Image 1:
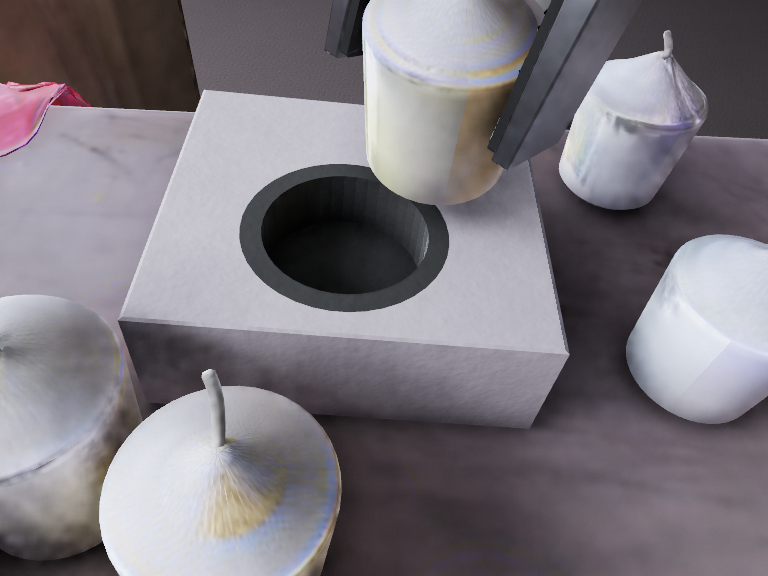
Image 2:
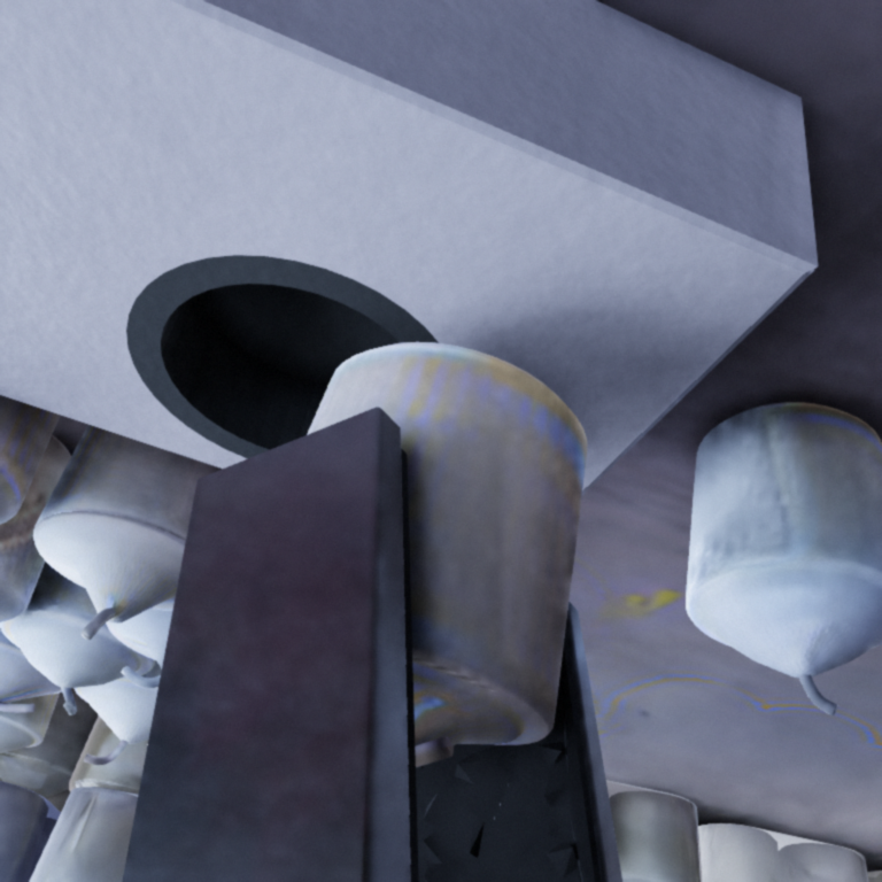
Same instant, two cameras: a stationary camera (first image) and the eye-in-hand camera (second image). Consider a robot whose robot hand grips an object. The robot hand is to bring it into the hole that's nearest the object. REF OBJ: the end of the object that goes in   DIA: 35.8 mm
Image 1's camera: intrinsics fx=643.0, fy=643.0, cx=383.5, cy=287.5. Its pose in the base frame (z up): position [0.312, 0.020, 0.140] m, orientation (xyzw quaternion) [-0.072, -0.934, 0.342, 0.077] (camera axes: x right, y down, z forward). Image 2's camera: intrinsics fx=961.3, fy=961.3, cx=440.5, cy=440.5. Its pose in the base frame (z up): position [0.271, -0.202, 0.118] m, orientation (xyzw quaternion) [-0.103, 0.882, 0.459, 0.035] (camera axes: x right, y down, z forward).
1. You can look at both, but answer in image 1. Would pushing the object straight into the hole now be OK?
Not yet. Swing the object's tail end 2 degrees right and 9 degrees away from the camera, pivoting on its leading end. Move the object 19.1 mm left and 20.3 mm towards the camera. Then push it straight in.
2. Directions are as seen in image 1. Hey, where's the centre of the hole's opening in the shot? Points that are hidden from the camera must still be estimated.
(345, 230)
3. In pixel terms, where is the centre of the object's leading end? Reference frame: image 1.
(434, 156)
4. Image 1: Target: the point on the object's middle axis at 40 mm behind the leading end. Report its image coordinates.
(456, 13)
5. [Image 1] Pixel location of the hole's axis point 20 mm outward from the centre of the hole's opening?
(350, 163)
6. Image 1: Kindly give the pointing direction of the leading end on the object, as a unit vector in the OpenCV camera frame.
[-0.04, 0.53, 0.85]
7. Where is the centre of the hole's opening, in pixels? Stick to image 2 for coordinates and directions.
(294, 381)
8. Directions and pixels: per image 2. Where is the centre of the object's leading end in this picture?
(459, 411)
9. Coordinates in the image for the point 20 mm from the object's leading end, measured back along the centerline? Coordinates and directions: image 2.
(419, 550)
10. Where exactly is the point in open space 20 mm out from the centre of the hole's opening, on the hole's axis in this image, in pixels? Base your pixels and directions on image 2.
(258, 495)
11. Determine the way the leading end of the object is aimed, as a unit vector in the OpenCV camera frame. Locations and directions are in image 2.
[0.26, -0.85, 0.46]
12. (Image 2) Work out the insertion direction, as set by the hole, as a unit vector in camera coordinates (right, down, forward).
[0.16, -0.80, 0.58]
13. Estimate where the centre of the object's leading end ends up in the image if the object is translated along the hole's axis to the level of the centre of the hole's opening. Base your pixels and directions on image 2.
(470, 356)
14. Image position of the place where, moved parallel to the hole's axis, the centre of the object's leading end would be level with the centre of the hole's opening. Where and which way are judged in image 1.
(429, 186)
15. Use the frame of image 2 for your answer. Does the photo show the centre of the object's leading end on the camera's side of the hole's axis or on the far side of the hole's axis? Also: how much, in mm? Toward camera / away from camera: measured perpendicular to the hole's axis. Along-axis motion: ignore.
Camera's side, 15.5 mm
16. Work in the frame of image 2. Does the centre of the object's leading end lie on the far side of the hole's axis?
No
